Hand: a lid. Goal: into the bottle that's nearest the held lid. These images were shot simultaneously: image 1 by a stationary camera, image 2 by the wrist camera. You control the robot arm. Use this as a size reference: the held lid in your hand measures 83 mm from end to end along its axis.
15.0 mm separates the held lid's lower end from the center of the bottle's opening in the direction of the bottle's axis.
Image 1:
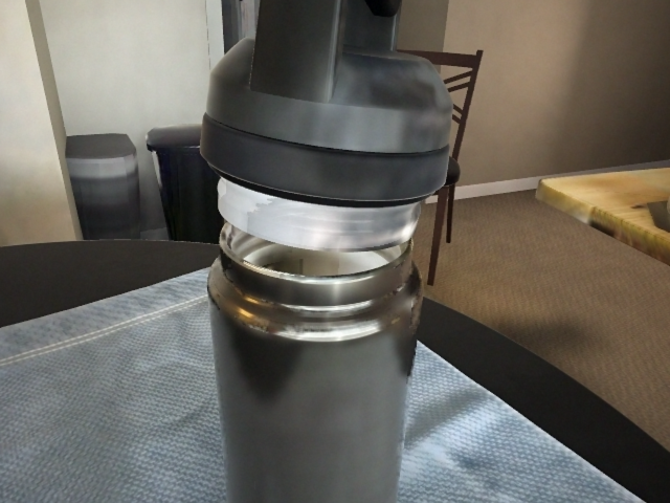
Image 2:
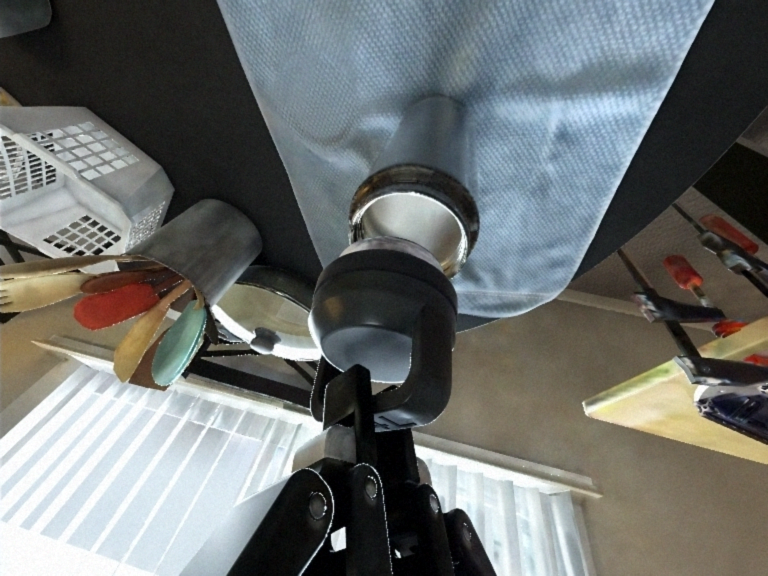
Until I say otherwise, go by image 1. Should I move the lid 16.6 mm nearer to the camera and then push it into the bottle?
Not yet. That move goes the wrong way. Tilt the lid's rear end 5° to the left and 2° nearer to the camera, pivoting on its leading end. Shift the lid 16.6 mm further from the camera. Then guide it straight in.
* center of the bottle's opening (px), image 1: [316, 231]
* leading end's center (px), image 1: [318, 211]
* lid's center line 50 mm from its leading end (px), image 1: [336, 56]
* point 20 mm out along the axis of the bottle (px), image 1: [318, 181]
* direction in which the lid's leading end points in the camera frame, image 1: [-0.13, 0.91, 0.41]
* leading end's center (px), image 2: [388, 281]
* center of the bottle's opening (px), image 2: [405, 248]
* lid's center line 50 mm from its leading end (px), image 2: [377, 354]
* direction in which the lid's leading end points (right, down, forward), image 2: [0.12, -0.73, 0.67]
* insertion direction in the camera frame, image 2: [0.21, -0.71, 0.67]
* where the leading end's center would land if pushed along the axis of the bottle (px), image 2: [393, 265]
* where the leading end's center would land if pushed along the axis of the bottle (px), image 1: [317, 250]
